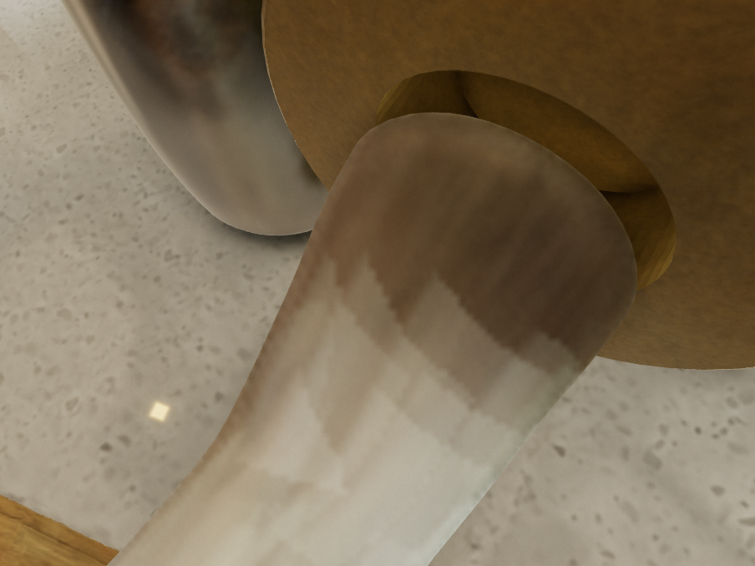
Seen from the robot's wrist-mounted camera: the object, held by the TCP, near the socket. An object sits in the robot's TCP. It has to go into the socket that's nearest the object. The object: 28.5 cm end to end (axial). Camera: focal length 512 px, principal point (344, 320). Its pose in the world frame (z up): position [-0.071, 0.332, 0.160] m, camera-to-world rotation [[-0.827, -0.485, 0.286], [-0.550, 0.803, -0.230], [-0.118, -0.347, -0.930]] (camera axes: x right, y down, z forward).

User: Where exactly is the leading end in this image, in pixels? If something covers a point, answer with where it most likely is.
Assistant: (496, 210)

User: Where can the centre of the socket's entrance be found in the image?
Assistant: (507, 200)

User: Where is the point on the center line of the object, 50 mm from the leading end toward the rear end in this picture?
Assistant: (316, 492)

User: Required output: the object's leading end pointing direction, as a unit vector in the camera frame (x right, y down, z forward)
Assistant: [0.55, -0.81, 0.22]

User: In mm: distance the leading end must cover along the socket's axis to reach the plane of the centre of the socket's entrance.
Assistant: 3.8 mm

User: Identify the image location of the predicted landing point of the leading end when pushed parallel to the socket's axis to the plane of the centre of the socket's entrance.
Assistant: (507, 192)

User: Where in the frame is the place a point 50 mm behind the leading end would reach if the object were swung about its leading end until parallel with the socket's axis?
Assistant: (315, 492)

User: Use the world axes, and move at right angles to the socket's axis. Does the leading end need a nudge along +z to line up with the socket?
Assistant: No

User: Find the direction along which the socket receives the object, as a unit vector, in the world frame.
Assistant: [0.00, -1.00, 0.00]

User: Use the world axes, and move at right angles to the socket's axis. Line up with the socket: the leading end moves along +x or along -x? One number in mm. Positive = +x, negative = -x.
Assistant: -0.4

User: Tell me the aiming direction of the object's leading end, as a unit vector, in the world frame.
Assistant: [0.00, -1.00, 0.01]

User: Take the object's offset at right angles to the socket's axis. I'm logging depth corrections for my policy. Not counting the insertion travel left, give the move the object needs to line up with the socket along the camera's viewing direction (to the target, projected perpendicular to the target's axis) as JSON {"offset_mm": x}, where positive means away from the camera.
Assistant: {"offset_mm": 1.8}

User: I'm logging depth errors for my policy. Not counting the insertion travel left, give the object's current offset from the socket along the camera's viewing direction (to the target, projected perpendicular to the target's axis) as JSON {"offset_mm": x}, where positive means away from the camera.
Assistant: {"offset_mm": -1.8}
